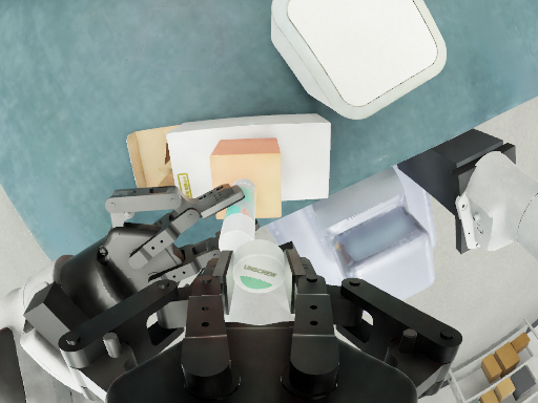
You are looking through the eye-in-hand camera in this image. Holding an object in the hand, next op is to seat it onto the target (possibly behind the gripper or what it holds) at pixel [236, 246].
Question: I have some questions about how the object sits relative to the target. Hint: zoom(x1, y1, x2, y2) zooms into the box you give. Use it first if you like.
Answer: zoom(190, 180, 320, 310)
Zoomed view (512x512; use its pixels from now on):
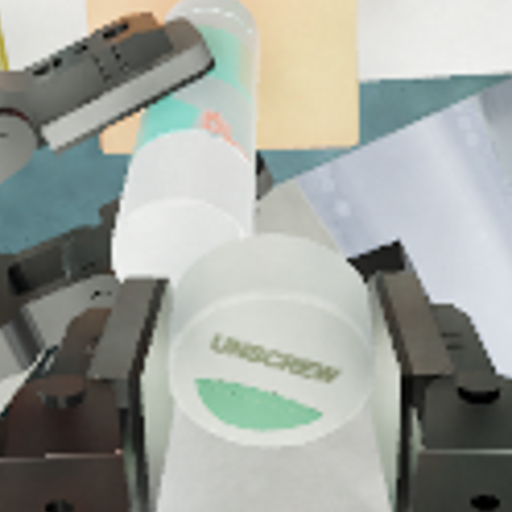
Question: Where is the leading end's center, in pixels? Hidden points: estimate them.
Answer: [270, 316]
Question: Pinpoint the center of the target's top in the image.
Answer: [181, 261]
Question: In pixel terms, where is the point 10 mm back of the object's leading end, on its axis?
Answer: [271, 358]
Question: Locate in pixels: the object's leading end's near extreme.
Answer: [279, 233]
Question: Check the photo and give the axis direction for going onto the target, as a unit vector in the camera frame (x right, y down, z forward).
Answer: [-0.02, -0.44, 0.90]
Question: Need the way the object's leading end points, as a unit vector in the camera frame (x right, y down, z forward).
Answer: [-0.04, -0.45, 0.89]
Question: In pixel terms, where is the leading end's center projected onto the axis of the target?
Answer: [172, 327]
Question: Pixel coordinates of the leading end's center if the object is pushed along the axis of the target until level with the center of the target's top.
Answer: [271, 250]
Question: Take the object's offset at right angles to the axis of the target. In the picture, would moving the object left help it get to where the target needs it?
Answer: Yes
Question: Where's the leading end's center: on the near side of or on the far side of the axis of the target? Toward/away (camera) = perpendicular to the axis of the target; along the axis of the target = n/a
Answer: Near side
